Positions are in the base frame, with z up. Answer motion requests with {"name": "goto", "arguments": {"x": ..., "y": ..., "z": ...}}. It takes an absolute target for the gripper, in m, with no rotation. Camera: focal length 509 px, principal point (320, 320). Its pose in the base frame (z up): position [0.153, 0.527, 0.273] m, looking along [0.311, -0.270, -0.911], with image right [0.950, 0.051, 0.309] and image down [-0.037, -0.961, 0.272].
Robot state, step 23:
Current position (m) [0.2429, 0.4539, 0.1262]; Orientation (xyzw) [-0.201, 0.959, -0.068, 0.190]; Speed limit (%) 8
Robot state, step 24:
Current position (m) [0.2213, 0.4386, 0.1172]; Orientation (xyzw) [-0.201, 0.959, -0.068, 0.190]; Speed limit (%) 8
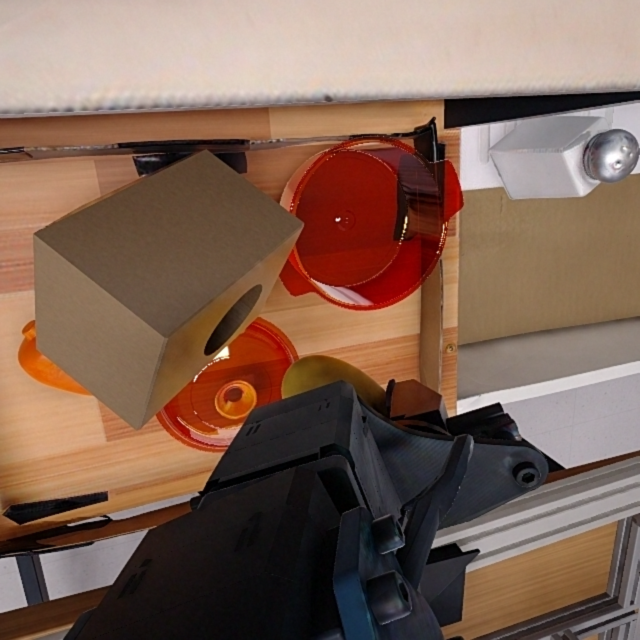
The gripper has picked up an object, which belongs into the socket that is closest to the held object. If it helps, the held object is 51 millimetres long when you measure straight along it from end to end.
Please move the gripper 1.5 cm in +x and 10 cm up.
{"name": "goto", "arguments": {"x": 0.2363, "y": 0.4386, "z": 0.2172}}

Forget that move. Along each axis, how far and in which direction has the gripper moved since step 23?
[-0.0216, -0.0153, -0.0090]

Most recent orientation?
[-0.201, 0.959, -0.068, 0.190]
